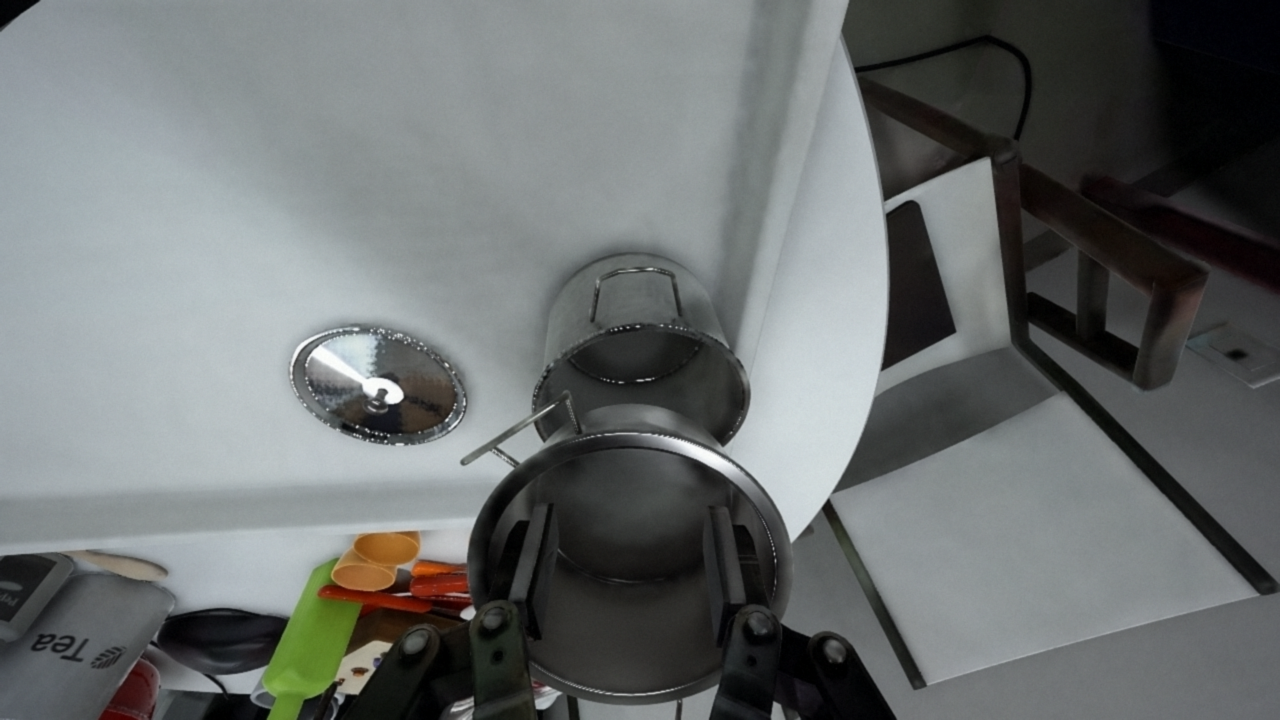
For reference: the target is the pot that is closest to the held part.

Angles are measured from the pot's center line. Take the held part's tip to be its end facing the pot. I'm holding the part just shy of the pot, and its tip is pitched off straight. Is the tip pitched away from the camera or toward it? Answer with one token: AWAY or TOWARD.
AWAY
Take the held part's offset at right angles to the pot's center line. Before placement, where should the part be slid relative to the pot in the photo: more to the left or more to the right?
It should be slid more to the right.
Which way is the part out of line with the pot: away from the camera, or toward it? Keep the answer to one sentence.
It is out of line away from the camera.
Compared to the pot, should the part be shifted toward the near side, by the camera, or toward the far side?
Toward the near side, 13.3 mm.
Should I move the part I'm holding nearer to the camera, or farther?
I should move it nearer.
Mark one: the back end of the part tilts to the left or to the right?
left
